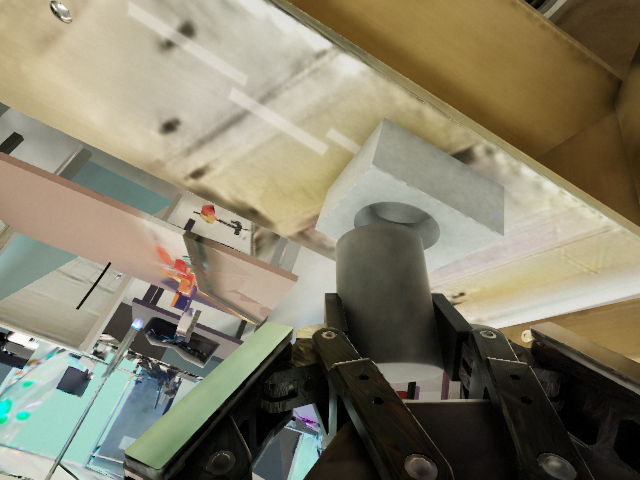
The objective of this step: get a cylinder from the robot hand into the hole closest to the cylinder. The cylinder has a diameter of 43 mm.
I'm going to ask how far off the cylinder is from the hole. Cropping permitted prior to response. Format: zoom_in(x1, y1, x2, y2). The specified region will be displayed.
zoom_in(250, 150, 510, 410)
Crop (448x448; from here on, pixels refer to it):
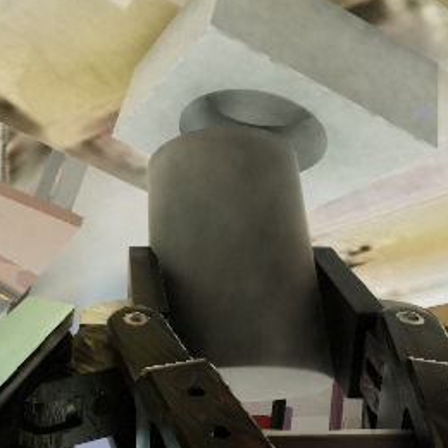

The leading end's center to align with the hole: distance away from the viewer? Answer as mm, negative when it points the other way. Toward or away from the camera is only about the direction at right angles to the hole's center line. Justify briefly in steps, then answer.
Leading end at (220, 165), hole at (250, 137)
Gap along the axis ≈ 11.4 mm
Pushed straight in, it lands at (227, 134)
Its miss has a component of 2.1 px away from the viewer
Scale that way ≈ 1.92 px/mm
Offset = 2.1 / 1.92 = 1.1 mm
Final answer: -1.1

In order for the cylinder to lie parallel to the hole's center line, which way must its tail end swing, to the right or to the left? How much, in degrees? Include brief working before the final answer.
Leading end at (220, 165)
50 mm back along its center line: (236, 338)
If it were straight, that would be at (183, 330)
The difference has a component of 54.2 px to the right
At about 4.09 px/mm, that's 54.2 / 4.09 = 13.3 mm
Its tail end leans asin(13.3 / 50) = 15° that way, so its leading end points to the left
Final answer: left, 15°

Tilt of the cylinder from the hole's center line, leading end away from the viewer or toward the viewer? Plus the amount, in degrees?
toward, 1°

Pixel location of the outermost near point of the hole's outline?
(261, 91)

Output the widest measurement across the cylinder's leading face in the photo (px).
149 px

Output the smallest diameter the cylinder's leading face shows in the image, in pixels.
74 px

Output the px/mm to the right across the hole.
3.4

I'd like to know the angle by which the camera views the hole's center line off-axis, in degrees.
55°

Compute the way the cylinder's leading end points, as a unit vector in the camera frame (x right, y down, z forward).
[0.01, -0.85, 0.52]

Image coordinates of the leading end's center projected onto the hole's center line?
(244, 168)
